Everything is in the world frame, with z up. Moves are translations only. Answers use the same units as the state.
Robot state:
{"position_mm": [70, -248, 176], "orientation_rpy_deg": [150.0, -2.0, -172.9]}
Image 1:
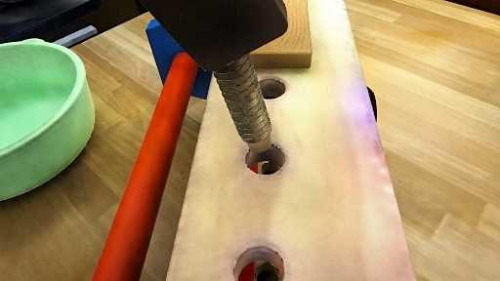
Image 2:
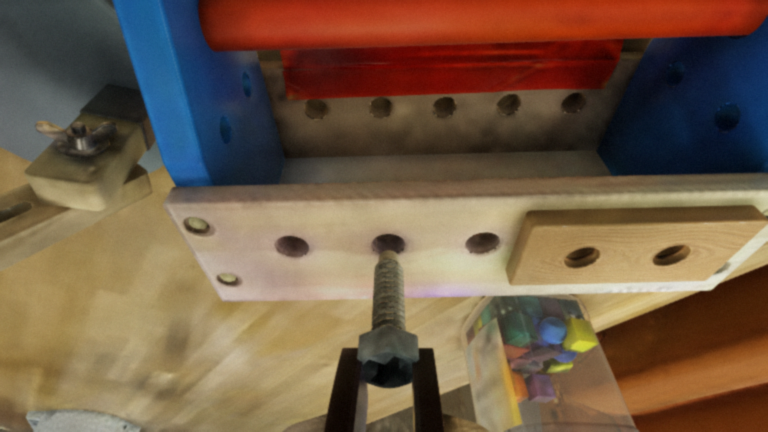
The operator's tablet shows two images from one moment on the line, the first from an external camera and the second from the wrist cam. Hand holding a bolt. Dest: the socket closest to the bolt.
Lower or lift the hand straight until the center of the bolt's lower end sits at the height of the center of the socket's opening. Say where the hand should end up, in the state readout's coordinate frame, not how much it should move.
[70, -248, 169]
